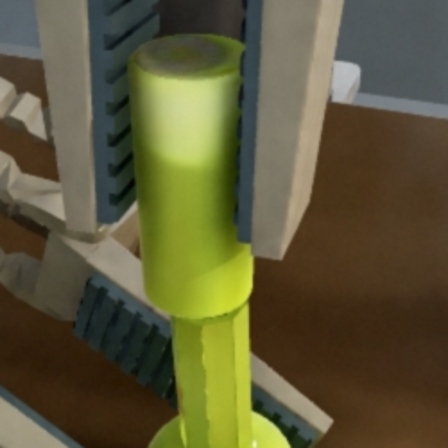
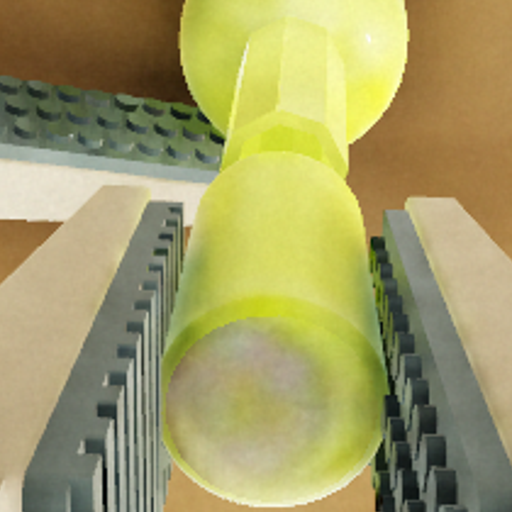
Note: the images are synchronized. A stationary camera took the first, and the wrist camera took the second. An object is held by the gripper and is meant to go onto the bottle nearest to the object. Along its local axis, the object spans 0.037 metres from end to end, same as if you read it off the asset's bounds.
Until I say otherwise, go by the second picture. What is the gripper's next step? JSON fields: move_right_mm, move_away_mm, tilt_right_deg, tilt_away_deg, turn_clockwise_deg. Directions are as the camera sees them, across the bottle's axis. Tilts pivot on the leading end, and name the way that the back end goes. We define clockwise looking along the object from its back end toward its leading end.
{"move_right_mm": 0.1, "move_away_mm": -4.1, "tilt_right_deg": -1, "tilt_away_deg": 4, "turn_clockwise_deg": 0}

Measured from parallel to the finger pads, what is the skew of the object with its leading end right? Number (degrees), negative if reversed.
+0.4
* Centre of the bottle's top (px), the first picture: (207, 299)
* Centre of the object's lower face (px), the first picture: (198, 288)
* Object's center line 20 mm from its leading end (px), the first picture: (195, 171)
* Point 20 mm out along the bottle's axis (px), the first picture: (202, 192)
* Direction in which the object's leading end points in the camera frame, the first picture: [0.01, 0.77, 0.64]
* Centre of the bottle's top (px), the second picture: (283, 172)
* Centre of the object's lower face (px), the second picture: (278, 232)
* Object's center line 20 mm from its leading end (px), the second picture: (275, 317)
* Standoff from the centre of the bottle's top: 5.2 mm
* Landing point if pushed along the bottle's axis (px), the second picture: (279, 211)
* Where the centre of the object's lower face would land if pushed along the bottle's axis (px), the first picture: (199, 314)

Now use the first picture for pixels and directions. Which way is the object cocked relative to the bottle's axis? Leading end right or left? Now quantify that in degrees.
1.9 degrees left

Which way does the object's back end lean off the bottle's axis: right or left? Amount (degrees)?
1.9 degrees right

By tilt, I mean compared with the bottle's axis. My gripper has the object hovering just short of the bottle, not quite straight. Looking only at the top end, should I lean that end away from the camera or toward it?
Toward the camera.
